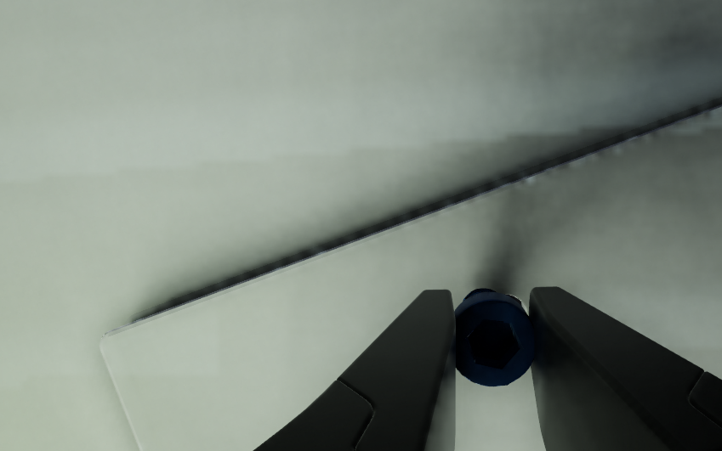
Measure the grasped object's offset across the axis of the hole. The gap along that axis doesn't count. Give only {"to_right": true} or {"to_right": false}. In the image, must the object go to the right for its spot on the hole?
{"to_right": true}
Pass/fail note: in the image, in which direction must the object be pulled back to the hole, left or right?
Right
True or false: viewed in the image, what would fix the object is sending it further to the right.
True
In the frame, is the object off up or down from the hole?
up
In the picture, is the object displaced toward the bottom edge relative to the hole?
No
